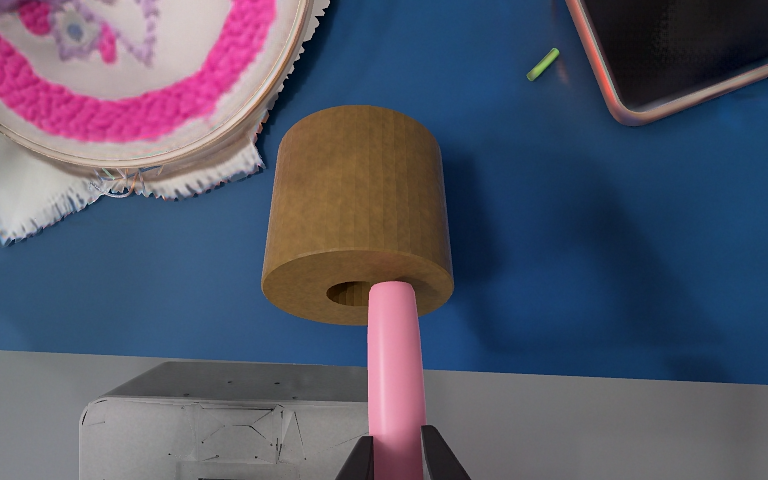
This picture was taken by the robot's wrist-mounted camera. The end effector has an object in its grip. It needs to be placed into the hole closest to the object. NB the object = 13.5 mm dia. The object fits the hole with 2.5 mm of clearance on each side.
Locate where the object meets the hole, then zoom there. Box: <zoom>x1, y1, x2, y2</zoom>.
<zoom>270, 160, 590, 480</zoom>
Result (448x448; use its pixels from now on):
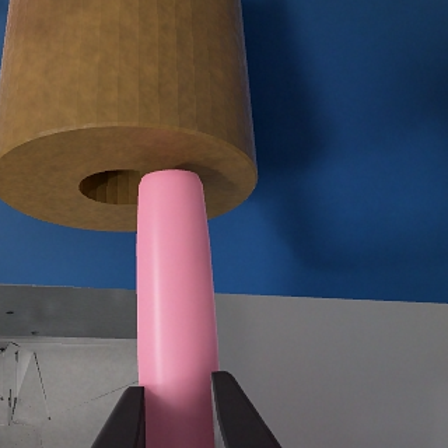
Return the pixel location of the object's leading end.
(170, 178)
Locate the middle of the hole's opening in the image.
(123, 188)
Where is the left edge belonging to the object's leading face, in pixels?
(138, 179)
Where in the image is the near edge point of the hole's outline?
(122, 169)
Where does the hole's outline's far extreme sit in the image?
(125, 204)
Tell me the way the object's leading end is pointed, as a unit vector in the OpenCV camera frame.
[-0.04, -0.93, 0.37]
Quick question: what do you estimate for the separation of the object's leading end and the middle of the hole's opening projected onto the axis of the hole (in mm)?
3.7
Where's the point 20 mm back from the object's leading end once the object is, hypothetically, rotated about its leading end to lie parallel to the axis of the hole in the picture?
(172, 286)
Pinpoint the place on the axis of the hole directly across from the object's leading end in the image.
(123, 205)
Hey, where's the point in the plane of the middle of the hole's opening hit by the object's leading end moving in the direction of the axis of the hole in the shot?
(169, 160)
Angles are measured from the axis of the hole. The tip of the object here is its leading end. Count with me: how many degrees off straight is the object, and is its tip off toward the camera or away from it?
8 degrees, toward the camera.
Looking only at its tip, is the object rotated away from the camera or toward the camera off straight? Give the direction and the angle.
Toward the camera, 8°
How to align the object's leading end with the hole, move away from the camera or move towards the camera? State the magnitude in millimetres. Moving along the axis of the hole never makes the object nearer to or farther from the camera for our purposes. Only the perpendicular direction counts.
13.4 mm away
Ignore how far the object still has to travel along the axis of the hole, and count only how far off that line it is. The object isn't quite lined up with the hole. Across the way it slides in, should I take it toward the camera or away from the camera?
away
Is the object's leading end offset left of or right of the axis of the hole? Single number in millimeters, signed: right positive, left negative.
9.0
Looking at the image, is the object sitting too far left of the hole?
No
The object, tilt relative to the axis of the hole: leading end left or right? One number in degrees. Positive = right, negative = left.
-1
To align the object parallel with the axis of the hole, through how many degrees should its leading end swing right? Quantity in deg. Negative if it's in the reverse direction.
1
